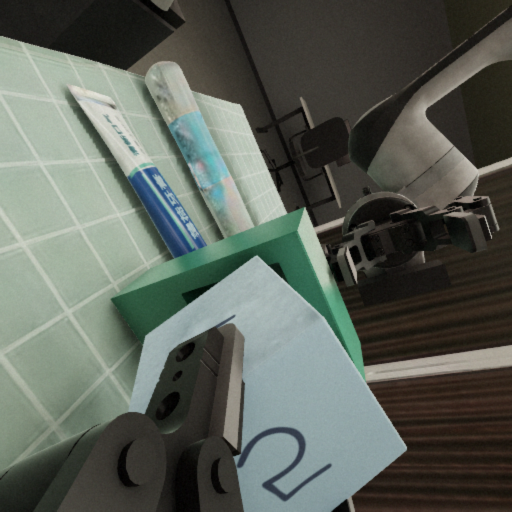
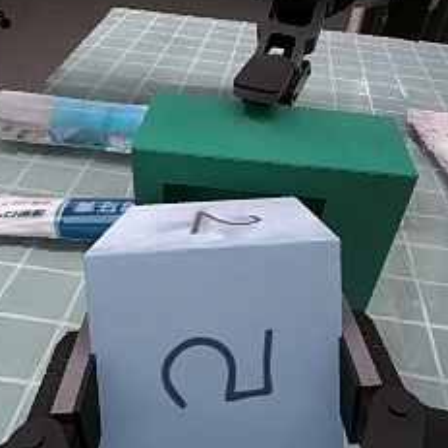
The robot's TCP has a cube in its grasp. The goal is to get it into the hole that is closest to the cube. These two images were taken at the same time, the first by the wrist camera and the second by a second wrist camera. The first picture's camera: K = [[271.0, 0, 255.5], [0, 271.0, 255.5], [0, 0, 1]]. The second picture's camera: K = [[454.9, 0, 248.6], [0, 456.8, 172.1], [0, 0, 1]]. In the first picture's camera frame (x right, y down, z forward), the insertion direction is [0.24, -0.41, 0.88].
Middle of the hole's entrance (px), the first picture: (250, 325)
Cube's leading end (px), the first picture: (239, 339)
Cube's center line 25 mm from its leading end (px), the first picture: (250, 368)
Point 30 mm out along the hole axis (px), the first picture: (236, 360)
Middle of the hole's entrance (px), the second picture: (238, 248)
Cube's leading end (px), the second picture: (218, 280)
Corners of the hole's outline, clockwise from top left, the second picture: (162, 182), (326, 198), (300, 301), (165, 289)
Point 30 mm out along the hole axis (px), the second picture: (234, 299)
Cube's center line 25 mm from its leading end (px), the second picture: (218, 303)
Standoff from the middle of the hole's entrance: 23.1 mm
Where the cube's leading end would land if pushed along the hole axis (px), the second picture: (222, 241)
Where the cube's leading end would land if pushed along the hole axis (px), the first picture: (250, 314)

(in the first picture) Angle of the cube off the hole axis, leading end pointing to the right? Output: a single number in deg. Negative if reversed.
-23.8

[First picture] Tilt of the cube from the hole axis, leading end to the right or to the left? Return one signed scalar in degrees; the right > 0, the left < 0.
-23.8

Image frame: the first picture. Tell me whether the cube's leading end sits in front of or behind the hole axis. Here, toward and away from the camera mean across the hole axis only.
In front

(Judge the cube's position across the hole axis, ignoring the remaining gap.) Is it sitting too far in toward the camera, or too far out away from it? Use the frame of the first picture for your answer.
Too far in toward the camera

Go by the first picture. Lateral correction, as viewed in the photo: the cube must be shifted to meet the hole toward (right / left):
Right

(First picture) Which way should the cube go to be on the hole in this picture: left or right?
right

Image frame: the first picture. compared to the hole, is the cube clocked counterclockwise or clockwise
counterclockwise

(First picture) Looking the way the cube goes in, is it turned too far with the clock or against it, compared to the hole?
Against it

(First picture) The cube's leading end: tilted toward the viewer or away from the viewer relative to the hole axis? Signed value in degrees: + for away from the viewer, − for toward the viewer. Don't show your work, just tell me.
19.8

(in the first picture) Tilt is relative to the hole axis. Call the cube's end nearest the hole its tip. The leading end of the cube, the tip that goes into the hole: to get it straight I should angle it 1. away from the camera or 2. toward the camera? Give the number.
2

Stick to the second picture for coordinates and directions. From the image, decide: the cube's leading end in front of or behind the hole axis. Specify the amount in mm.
3.3 mm in front

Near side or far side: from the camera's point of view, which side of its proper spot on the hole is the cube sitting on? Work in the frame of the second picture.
Near side
